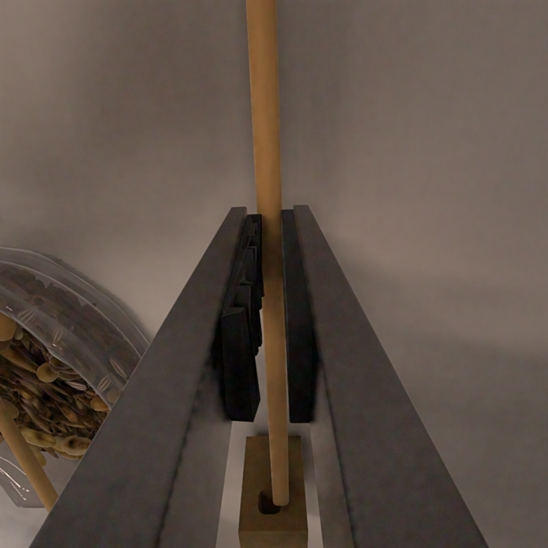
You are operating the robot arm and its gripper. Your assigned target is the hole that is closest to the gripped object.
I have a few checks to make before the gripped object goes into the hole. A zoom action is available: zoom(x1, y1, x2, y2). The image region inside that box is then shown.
zoom(230, 448, 330, 548)
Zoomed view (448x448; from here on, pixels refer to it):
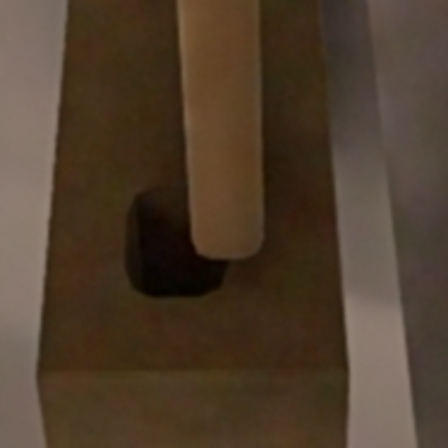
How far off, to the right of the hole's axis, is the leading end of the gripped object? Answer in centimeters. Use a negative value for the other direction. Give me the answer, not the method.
0.51
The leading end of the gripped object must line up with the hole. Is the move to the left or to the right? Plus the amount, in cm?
left, 0.51 cm
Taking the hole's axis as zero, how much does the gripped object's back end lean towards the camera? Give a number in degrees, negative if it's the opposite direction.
1
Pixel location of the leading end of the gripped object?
(227, 225)
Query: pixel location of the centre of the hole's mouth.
(176, 240)
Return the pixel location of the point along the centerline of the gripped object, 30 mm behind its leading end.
(220, 37)
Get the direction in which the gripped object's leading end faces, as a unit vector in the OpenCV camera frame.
[0.03, 0.88, 0.47]
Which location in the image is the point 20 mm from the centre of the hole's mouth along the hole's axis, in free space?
(168, 118)
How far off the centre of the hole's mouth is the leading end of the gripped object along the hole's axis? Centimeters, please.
0.22 cm
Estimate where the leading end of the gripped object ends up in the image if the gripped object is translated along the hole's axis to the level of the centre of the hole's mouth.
(228, 237)
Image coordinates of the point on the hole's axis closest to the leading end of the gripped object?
(175, 227)
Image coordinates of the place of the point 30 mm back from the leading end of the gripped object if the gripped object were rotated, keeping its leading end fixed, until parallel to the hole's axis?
(220, 33)
